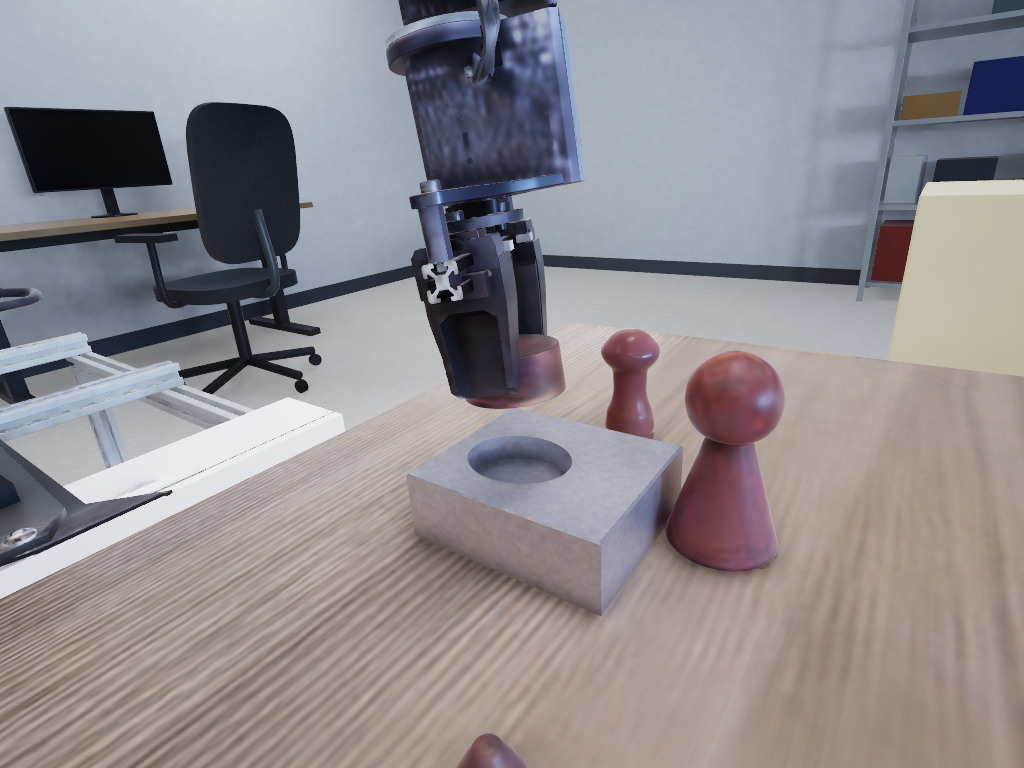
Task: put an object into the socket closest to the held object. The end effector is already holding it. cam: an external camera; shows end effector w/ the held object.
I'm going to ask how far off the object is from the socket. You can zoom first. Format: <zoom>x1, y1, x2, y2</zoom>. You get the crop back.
<zoom>440, 320, 630, 510</zoom>
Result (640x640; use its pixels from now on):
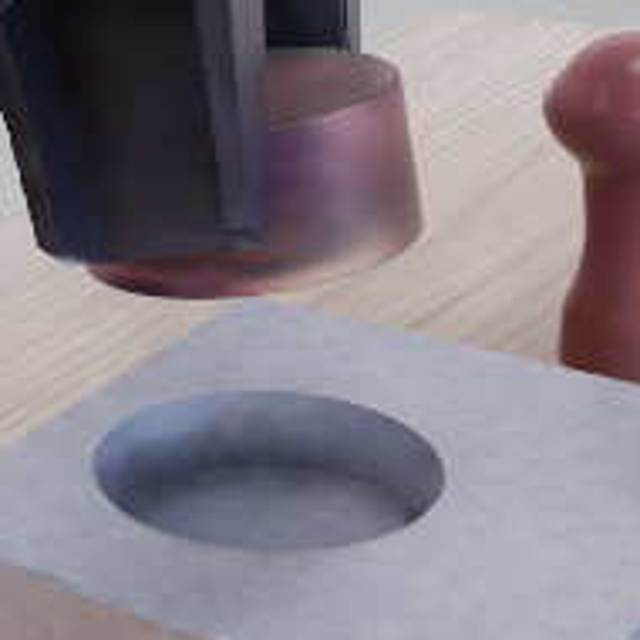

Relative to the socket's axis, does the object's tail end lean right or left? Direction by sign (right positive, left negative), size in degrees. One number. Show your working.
Leading end at (251, 244)
10 mm back along its center line: (237, 159)
If it were straight, that would be at (246, 160)
The difference has a component of 9.2 px left
At about 9.13 px/mm, that's 9.2 / 9.13 = 1.0 mm
Its tail end leans asin(1.0 / 10) = 6° that way, so its leading end points right
So: -6

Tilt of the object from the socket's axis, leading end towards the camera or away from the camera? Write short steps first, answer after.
Leading end at (251, 244)
10 mm back along its center line: (237, 159)
If it were straight, that would be at (246, 160)
The difference has a component of 1.9 px away from the camera
At about 3.08 px/mm, that's 1.9 / 3.08 = 0.6 mm
Its tail end leans asin(0.6 / 10) = 3° that way, so its leading end points towards the camera
So: Towards
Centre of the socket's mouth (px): (265, 464)
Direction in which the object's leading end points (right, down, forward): [0.16, 0.94, 0.30]

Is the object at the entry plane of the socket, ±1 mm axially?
No
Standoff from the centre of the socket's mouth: 27.7 mm
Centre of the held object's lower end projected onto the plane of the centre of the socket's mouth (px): (264, 463)
